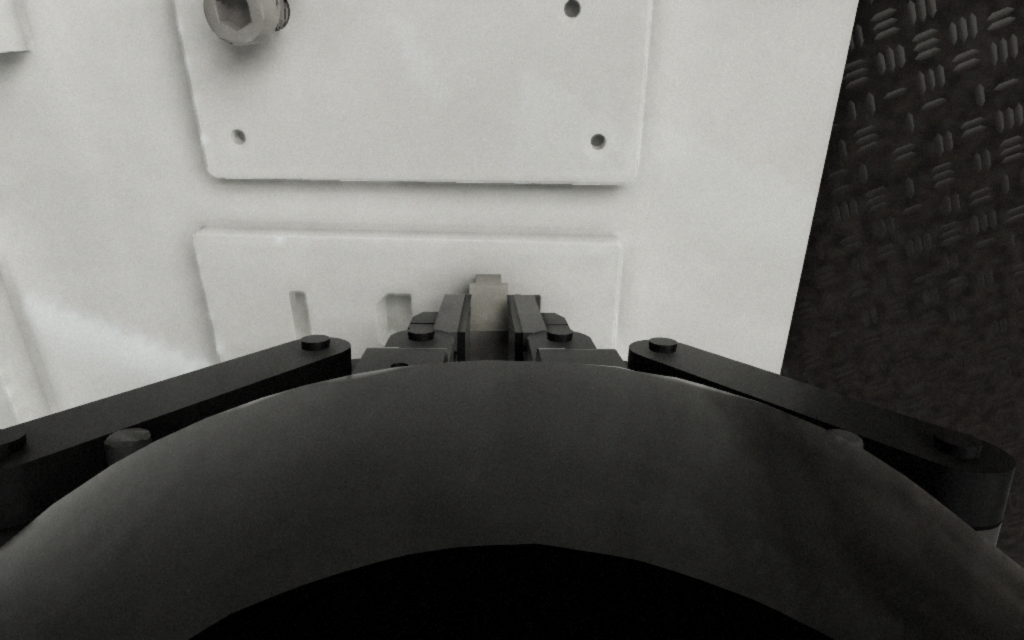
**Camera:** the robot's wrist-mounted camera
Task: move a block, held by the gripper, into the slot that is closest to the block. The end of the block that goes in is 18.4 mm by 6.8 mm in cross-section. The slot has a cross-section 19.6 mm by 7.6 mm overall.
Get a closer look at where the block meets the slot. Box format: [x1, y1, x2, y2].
[360, 190, 580, 410]
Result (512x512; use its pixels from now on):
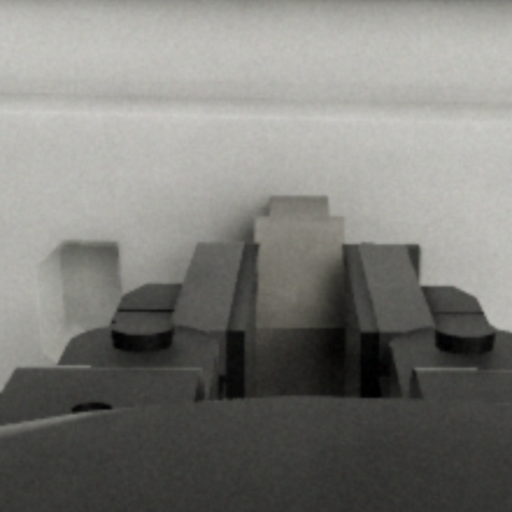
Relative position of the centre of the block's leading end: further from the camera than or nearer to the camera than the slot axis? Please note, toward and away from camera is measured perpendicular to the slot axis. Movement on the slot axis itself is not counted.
nearer
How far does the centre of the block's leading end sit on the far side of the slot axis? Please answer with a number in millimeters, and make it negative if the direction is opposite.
-5.3
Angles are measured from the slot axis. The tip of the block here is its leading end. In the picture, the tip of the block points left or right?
left
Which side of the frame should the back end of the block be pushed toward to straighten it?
Left
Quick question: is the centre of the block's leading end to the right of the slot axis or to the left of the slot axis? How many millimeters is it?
left, 11.3 mm
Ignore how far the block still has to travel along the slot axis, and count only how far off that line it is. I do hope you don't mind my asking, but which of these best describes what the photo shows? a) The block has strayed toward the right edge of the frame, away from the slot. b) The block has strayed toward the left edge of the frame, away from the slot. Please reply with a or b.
b
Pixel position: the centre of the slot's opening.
[387, 318]
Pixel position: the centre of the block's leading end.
[299, 268]
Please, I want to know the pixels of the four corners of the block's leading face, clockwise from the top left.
[269, 196], [328, 196], [327, 338], [271, 338]
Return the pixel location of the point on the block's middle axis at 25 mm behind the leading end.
[300, 367]
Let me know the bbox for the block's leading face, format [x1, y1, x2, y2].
[269, 196, 328, 338]
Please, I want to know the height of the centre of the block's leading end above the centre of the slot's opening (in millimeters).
1.1 mm
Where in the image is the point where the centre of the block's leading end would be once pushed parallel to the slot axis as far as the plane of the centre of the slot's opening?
[300, 264]
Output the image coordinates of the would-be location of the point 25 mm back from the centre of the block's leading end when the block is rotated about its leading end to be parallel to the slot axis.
[276, 369]
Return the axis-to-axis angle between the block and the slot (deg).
6 degrees
